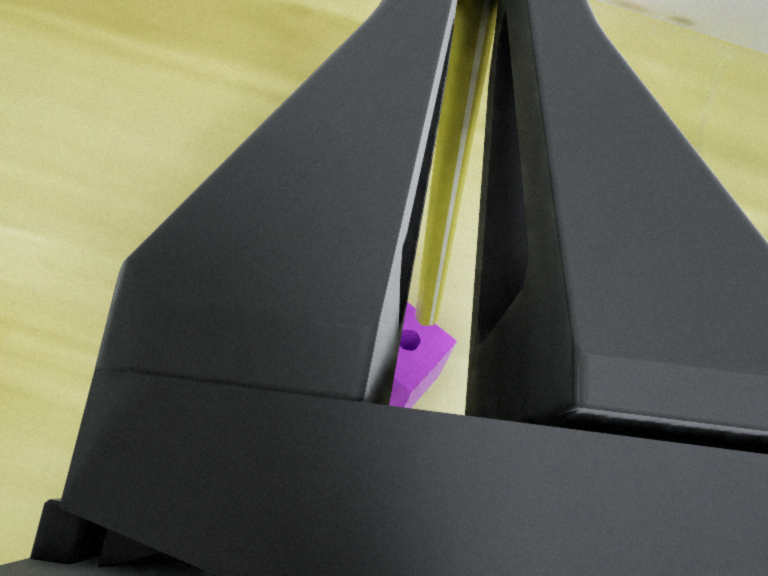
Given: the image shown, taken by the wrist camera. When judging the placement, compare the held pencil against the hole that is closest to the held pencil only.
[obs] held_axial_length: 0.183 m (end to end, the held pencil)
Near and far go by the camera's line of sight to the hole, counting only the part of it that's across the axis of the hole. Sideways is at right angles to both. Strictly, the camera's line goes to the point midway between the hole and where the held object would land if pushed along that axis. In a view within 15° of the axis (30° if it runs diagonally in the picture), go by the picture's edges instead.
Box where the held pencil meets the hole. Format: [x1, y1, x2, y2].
[360, 260, 500, 400]
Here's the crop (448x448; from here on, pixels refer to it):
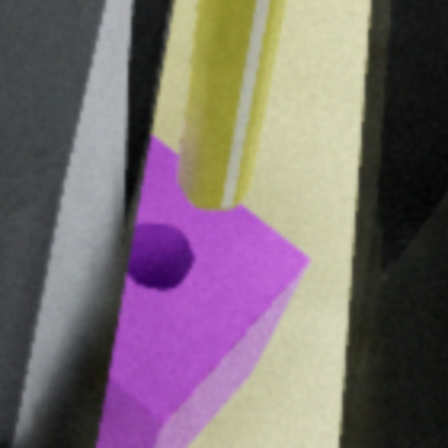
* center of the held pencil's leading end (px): [214, 178]
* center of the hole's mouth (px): [156, 255]
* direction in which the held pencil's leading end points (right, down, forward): [-0.01, 0.49, 0.87]
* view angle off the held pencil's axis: 27°
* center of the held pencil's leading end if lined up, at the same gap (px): [201, 135]

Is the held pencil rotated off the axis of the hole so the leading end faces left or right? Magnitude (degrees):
right, 6°

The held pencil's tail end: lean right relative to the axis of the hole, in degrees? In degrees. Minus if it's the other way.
-6

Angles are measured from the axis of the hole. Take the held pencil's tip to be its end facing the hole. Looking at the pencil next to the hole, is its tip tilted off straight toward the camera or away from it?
Its tip is tilted off away from the camera.

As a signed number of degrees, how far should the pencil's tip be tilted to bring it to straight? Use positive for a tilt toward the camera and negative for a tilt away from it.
+5°

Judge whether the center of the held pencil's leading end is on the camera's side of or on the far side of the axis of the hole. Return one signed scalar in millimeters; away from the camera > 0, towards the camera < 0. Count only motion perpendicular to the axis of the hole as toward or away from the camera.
-4

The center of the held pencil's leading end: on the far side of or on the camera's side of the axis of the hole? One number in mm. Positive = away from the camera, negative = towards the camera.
-4
